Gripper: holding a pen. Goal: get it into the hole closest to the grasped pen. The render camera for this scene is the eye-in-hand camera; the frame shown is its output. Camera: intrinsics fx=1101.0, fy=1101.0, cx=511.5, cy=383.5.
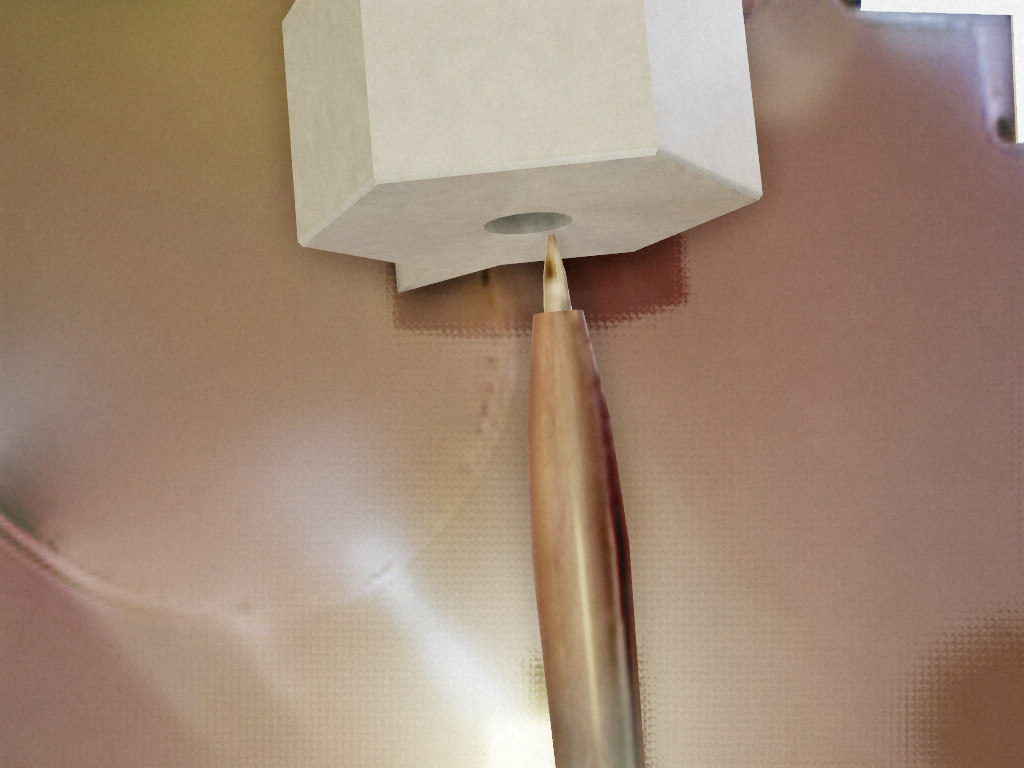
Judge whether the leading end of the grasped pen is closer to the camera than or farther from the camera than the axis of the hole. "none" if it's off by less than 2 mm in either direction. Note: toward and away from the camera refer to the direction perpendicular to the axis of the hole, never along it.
Closer

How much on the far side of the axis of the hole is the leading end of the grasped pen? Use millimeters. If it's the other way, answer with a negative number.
-6.2

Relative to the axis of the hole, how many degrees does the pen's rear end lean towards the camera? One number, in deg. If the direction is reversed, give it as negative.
-4

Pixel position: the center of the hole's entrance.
[527, 223]

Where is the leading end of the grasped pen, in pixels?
[550, 235]

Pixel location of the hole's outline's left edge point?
[482, 228]

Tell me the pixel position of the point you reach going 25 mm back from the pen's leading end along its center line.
[572, 466]

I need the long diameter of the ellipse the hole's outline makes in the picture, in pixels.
90

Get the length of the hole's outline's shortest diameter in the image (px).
20

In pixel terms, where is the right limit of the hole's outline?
[573, 219]

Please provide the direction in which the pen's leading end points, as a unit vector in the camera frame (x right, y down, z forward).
[-0.09, -1.00, 0.01]

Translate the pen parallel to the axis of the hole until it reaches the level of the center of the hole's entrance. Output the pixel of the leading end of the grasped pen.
[548, 208]
